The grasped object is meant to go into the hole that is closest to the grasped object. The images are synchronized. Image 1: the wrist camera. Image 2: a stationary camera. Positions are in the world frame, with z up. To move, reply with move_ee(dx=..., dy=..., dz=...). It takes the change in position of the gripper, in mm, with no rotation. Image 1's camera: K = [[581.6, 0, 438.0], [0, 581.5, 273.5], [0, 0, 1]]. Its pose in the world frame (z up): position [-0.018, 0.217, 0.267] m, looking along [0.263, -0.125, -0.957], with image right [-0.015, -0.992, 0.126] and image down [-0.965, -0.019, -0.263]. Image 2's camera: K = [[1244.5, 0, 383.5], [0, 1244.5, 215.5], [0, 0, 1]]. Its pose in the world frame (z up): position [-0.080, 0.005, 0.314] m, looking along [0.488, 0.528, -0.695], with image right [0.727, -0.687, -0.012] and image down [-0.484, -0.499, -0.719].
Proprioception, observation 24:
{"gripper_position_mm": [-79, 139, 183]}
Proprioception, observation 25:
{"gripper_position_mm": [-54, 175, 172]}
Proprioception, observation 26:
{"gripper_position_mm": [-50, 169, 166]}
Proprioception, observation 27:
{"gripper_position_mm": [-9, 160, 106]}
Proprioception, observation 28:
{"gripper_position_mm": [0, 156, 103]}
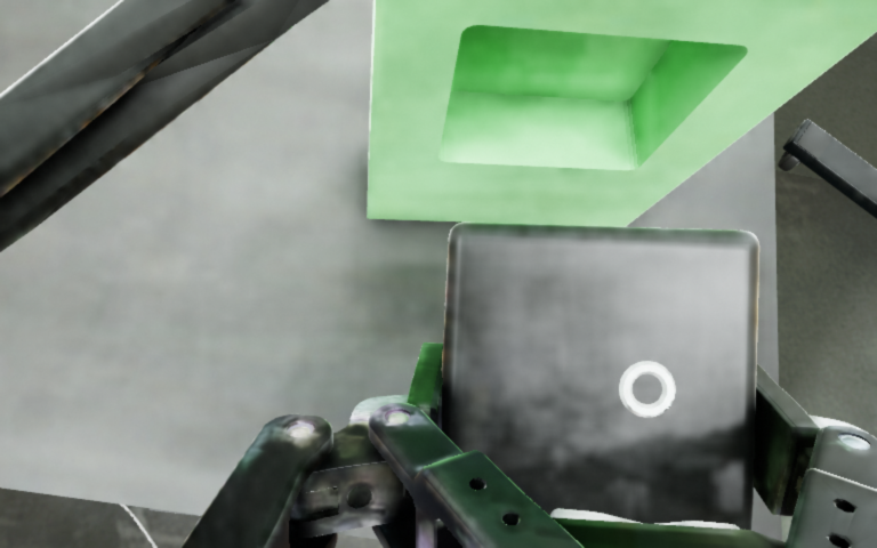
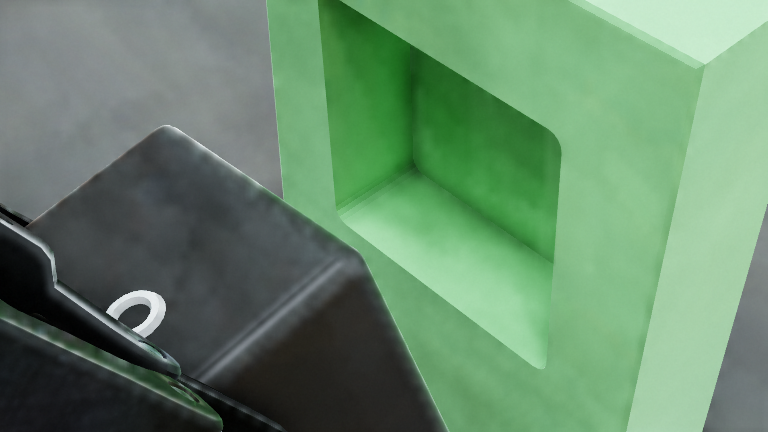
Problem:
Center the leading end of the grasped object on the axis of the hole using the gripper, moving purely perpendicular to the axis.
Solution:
move_ee(dx=0, dy=3, dz=5)
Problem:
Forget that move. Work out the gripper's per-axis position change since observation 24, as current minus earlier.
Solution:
[79, 17, -80]
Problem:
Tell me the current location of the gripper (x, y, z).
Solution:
[0, 156, 103]
